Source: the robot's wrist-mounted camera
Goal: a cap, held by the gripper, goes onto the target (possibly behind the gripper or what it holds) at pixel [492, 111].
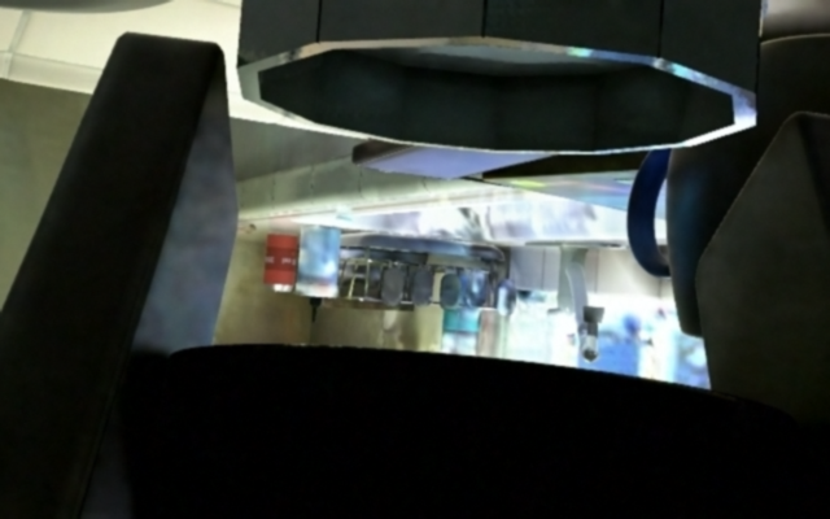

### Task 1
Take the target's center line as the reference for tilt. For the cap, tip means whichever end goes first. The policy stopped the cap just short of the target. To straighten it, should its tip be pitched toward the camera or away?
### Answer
Its tip should be pitched toward the camera.
